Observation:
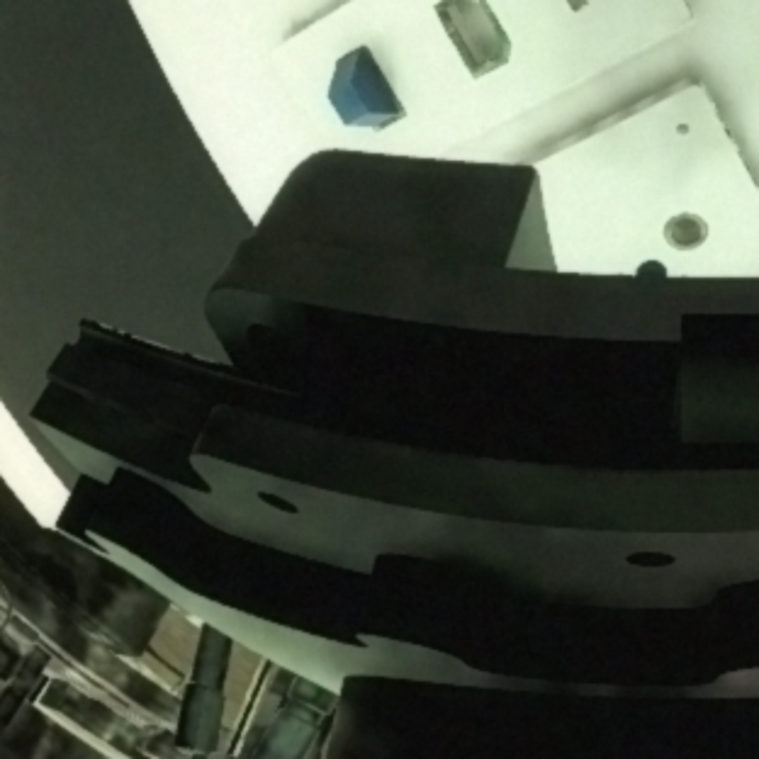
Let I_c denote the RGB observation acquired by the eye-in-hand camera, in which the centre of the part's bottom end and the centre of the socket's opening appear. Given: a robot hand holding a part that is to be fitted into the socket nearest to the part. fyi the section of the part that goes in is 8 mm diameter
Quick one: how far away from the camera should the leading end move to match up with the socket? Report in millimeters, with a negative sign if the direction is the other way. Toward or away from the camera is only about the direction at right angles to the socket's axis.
+4
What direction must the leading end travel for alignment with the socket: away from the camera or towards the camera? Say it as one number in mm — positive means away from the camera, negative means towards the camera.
+4
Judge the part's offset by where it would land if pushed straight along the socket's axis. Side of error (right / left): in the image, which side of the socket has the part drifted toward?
Left
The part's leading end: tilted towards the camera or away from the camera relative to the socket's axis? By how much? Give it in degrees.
Can't tell exactly from this view: probably between 29 degrees towards and 14 degrees away. A closer look or another angle would help.
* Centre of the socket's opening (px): (686, 231)
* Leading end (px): (651, 273)
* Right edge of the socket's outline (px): (702, 230)
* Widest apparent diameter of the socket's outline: 31 px
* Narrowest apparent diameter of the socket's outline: 26 px
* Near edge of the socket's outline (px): (685, 218)
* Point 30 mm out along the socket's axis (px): (692, 286)
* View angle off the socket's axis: 29 degrees
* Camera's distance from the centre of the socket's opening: 21.1 cm
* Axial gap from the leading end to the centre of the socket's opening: 28 mm
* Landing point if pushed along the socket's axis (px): (650, 223)
